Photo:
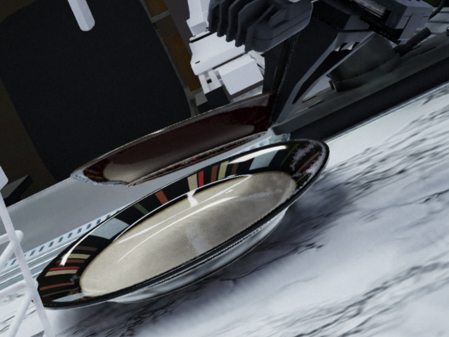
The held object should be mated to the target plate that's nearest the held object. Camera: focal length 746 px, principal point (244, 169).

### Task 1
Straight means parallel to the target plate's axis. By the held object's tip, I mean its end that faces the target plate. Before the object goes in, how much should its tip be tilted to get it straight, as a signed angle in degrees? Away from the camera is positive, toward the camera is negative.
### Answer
+13°
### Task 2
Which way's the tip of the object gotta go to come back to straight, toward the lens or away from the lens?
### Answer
Away
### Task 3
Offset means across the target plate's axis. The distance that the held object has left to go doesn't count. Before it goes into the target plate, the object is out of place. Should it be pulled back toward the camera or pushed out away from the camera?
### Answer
Pushed out
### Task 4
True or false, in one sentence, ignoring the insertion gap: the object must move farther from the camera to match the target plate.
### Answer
True, it must move farther from the camera.
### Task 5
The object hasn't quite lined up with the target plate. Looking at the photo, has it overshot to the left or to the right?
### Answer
It has overshot to the right.
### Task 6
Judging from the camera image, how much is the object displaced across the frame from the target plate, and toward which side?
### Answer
28 mm toward the right
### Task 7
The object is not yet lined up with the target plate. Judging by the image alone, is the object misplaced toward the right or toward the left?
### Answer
Toward the right
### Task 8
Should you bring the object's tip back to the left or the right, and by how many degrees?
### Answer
The right, 5°
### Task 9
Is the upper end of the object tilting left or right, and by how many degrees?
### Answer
Right, 5 degrees
